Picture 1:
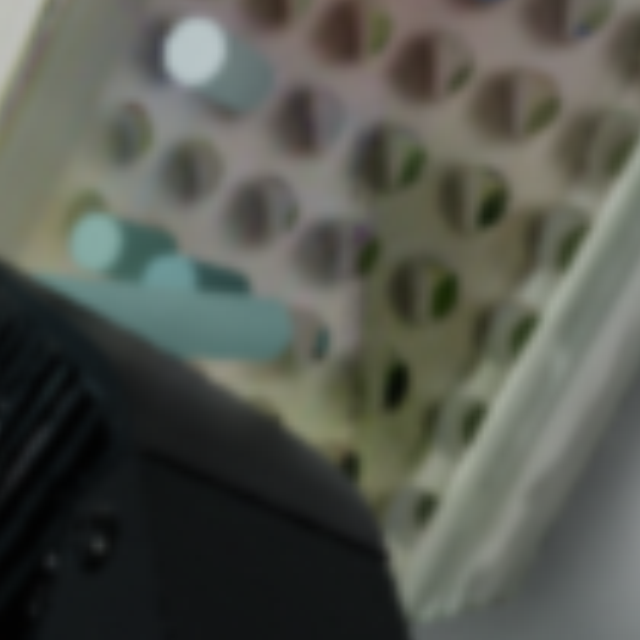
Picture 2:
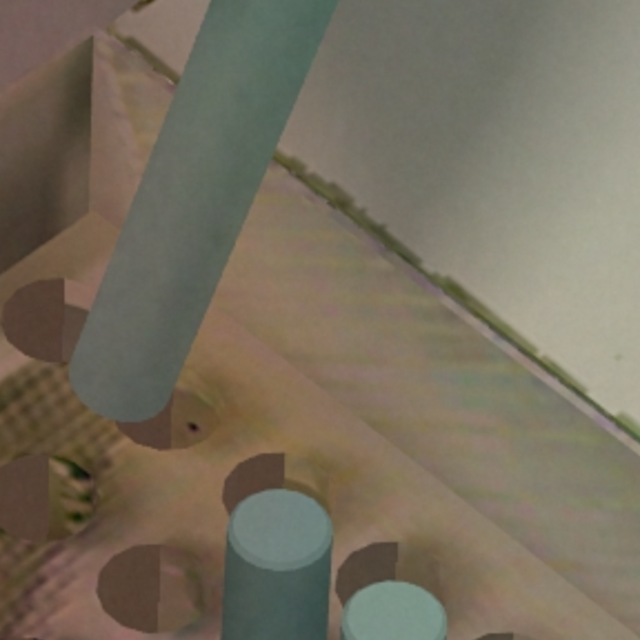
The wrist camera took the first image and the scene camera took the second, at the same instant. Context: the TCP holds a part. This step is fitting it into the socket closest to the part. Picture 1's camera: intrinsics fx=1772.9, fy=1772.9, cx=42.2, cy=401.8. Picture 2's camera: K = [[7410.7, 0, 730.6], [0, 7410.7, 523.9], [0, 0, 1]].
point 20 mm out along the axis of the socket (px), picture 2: (160, 420)
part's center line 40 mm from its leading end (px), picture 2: (257, 42)
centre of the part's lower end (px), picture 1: (266, 329)

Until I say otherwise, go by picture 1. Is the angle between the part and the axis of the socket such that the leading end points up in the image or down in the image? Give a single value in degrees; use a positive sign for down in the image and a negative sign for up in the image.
-5

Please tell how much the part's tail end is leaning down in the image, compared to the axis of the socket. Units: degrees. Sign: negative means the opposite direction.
5
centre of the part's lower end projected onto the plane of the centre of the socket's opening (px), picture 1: (323, 342)
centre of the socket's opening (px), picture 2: (153, 588)
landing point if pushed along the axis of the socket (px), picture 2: (112, 571)
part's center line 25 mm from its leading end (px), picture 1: (144, 320)
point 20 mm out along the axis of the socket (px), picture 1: (245, 326)

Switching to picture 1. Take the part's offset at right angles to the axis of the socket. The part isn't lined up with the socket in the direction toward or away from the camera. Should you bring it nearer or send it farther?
Farther

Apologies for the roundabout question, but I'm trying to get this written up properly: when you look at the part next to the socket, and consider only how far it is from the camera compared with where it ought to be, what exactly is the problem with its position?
It's too close to the camera
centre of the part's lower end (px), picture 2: (118, 384)
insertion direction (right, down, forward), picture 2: [-0.08, 0.64, 0.77]
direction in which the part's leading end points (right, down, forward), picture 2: [-0.31, 0.59, 0.74]

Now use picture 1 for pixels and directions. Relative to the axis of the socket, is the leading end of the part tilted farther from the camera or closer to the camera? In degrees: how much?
closer, 12°
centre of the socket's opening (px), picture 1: (298, 338)
